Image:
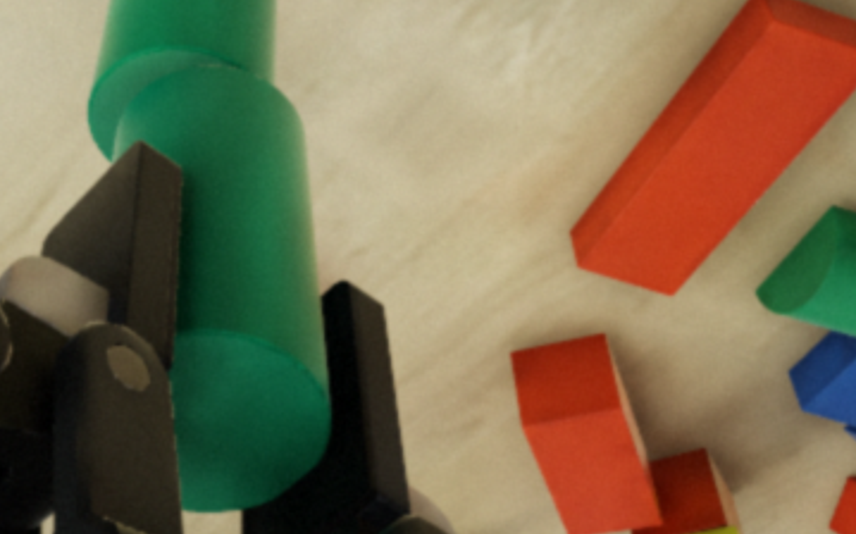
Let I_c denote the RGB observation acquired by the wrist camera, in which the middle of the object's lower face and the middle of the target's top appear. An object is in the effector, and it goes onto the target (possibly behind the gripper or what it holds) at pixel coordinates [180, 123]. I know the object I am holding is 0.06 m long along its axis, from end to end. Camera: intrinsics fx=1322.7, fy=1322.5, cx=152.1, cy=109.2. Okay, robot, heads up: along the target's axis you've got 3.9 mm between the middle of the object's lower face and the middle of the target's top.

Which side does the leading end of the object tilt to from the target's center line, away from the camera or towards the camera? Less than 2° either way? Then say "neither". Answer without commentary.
away
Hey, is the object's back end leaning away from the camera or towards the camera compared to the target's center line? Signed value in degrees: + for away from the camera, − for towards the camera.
-8
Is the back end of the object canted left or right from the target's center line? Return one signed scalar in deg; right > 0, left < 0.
2
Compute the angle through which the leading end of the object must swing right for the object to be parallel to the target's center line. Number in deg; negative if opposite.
2
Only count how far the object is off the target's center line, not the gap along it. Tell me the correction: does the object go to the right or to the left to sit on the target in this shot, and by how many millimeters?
To the left, 5.1 millimeters
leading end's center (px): [210, 146]
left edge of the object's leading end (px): [115, 138]
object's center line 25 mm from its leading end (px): [208, 245]
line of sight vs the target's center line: 40°
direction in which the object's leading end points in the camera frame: [0.05, -0.53, 0.85]
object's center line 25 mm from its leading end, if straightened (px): [201, 263]
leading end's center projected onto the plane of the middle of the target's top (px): [212, 129]
